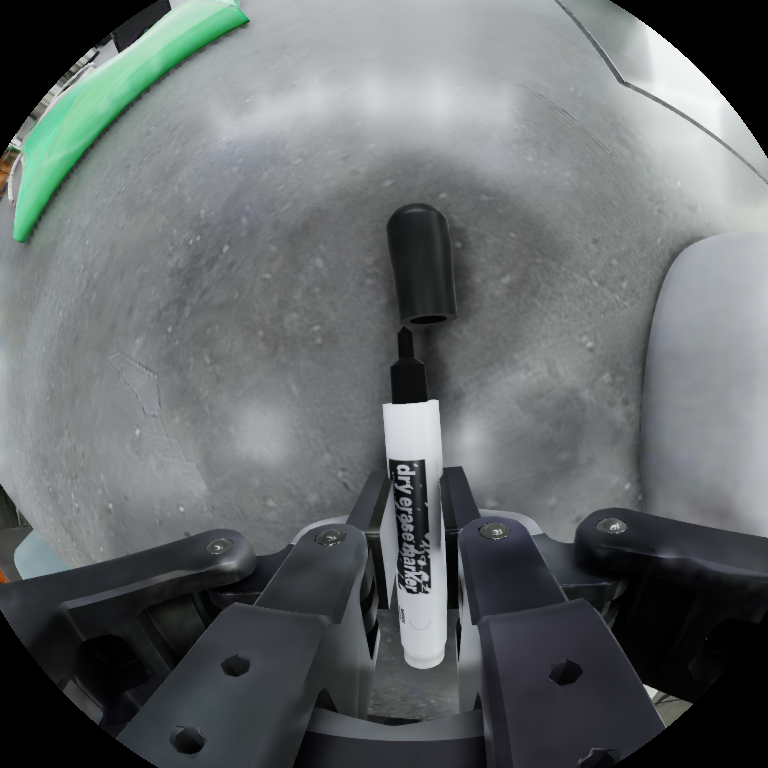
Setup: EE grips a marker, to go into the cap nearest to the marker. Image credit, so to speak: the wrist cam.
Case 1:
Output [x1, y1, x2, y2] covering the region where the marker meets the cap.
[350, 280, 510, 440]
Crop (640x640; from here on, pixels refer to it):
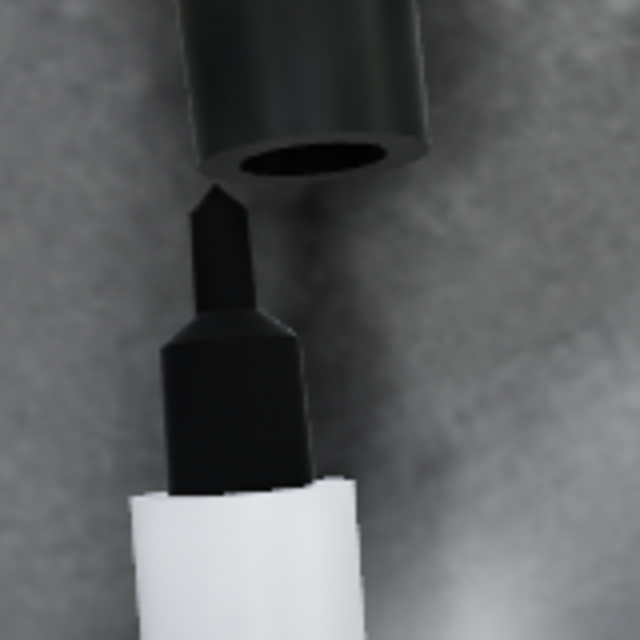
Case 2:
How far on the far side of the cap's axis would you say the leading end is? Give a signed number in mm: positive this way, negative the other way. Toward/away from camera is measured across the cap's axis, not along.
-1.8
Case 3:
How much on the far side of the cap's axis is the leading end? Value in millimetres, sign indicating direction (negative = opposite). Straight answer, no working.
-1.8
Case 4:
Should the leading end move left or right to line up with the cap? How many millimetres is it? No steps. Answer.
6.9 mm right
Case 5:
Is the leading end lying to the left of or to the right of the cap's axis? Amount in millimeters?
6.9 mm left
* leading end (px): [215, 182]
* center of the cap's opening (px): [313, 160]
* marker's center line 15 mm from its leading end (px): [234, 401]
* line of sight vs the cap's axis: 78 degrees
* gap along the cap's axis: 1.4 mm
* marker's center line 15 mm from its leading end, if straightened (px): [234, 401]
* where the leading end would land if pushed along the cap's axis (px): [213, 163]
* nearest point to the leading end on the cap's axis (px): [315, 178]
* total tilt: 0 degrees
